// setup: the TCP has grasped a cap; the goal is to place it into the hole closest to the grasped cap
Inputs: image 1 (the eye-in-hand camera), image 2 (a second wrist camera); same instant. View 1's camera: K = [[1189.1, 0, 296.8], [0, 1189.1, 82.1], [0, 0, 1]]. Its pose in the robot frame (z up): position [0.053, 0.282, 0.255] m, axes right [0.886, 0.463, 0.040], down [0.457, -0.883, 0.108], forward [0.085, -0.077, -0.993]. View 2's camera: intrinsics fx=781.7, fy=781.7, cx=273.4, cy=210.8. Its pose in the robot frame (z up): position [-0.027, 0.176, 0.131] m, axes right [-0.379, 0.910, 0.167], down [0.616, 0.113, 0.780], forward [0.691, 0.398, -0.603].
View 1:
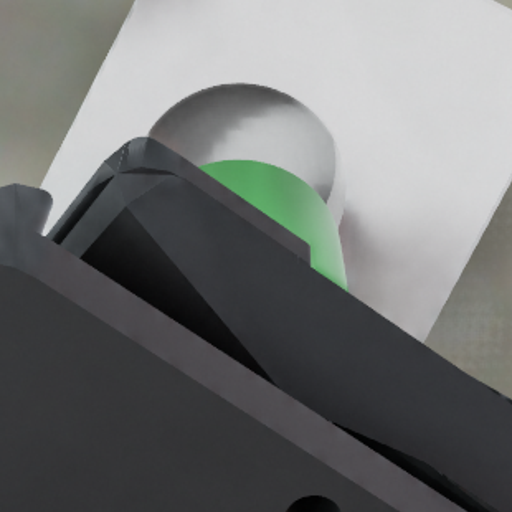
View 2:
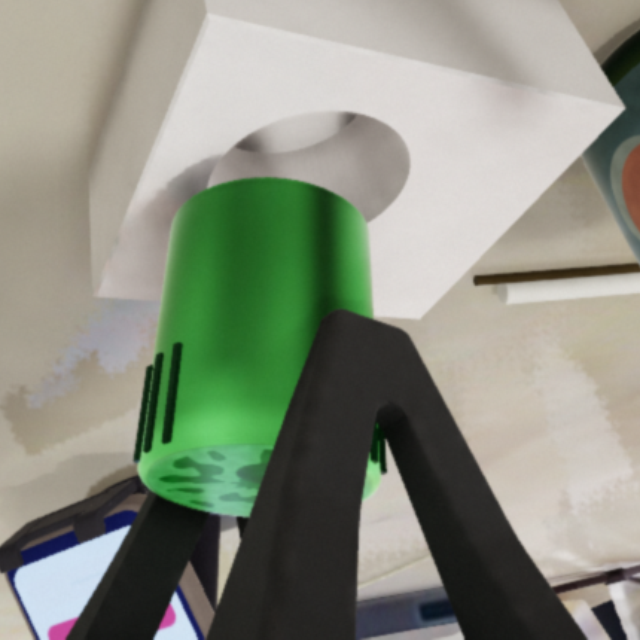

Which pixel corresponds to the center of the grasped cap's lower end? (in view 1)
(238, 254)

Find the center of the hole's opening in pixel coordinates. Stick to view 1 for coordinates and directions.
(239, 189)

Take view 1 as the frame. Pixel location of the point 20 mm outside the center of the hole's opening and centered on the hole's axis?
(238, 212)

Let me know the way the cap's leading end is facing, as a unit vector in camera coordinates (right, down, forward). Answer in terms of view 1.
[-0.04, -0.31, 0.95]

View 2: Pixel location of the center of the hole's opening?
(309, 185)

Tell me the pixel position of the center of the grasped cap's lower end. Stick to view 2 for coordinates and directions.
(270, 238)

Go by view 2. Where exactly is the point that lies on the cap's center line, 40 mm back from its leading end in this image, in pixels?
(260, 451)

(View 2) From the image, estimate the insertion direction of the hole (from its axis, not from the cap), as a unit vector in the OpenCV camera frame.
[-0.17, -0.78, 0.60]

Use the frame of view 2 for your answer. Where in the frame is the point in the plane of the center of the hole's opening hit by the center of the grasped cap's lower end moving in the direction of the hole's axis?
(261, 193)

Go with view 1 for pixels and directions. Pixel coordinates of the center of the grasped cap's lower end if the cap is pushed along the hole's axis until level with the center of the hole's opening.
(238, 239)

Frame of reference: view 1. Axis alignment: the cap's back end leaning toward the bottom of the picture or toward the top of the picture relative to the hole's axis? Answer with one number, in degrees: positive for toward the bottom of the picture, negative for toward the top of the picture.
11.6

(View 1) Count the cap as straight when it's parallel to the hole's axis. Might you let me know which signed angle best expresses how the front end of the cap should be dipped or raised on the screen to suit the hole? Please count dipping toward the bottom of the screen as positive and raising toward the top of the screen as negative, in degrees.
+11.6°

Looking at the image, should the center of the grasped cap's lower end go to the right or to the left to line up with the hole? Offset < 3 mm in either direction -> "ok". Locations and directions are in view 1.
ok

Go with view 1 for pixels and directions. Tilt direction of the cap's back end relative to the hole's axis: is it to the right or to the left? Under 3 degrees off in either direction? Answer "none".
none

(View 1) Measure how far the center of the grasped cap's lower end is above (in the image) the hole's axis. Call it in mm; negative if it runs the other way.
-9.5

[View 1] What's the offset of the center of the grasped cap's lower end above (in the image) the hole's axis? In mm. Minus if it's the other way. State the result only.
-9.5
